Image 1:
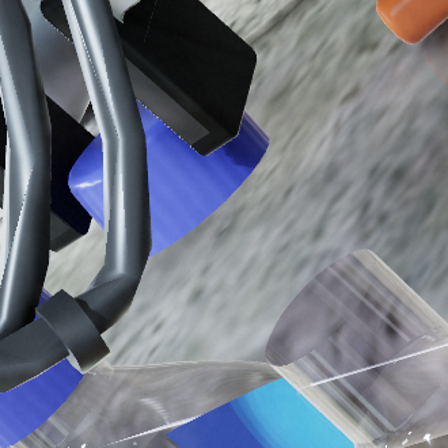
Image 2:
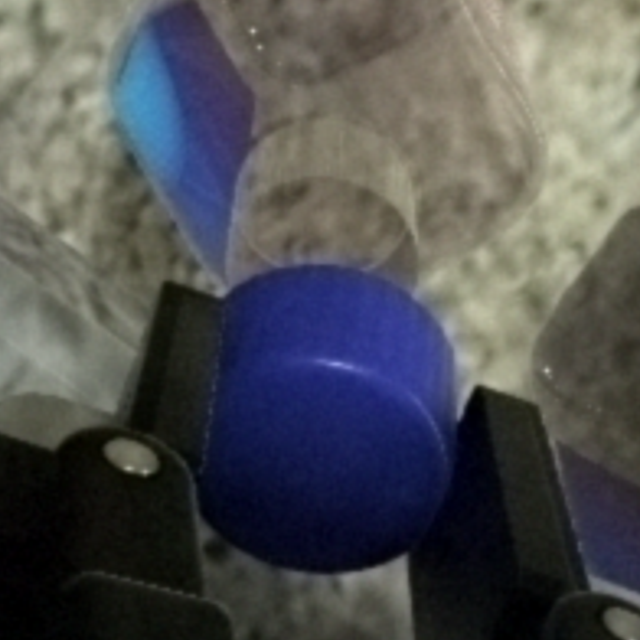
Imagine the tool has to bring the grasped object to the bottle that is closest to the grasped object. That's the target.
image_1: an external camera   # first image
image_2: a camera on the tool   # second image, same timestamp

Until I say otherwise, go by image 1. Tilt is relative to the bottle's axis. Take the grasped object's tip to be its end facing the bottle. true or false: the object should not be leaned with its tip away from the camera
false
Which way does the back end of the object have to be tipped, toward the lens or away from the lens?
Toward the lens
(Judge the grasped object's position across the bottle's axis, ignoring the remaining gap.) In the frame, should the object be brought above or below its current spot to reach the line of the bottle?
Above
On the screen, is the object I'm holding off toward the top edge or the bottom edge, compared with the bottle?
bottom
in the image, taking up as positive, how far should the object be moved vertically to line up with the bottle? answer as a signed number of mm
+1 mm
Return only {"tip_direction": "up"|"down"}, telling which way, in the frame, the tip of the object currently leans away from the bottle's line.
{"tip_direction": "down"}
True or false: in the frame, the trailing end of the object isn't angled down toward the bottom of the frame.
True
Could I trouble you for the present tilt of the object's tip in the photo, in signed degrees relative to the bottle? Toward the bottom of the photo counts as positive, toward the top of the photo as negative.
+5°
